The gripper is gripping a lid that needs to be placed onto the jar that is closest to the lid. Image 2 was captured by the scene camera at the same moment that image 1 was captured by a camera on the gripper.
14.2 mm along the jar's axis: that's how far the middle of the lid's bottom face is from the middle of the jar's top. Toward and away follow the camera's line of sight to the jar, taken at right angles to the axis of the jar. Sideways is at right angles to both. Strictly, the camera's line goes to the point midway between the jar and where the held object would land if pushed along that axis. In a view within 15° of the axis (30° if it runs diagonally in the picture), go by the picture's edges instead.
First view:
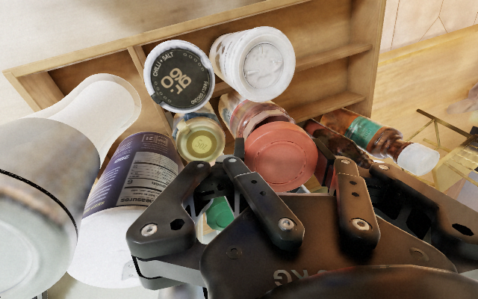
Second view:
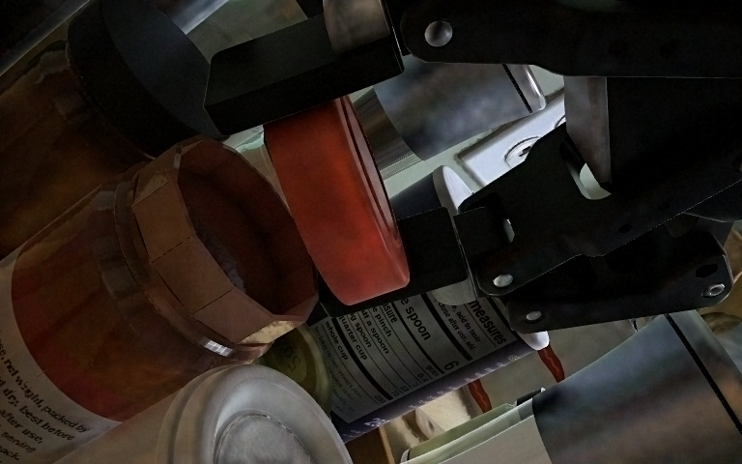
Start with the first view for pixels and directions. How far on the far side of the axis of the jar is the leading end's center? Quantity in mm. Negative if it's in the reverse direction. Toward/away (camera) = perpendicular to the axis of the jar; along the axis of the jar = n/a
1

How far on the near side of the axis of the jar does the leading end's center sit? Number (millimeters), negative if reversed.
-1
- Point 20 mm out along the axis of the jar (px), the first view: x=284, y=152
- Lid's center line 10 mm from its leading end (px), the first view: x=278, y=160
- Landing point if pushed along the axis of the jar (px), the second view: x=262, y=222

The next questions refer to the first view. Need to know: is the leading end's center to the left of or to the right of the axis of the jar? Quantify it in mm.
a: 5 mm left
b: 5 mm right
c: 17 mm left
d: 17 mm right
a

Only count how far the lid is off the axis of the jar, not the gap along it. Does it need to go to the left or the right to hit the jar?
right
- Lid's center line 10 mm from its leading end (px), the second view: x=350, y=175

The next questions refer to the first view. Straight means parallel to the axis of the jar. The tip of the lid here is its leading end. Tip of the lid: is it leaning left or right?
Right.

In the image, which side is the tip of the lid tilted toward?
Right
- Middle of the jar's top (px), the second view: x=253, y=226
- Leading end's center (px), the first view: x=276, y=154
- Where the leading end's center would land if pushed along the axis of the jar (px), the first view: x=269, y=146
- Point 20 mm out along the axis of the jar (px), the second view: x=323, y=180
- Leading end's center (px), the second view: x=310, y=191
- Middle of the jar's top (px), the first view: x=273, y=141

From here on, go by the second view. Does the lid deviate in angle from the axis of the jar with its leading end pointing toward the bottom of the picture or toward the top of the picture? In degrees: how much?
12.4 degrees up

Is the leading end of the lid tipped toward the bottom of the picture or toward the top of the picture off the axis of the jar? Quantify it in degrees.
12.4 degrees up
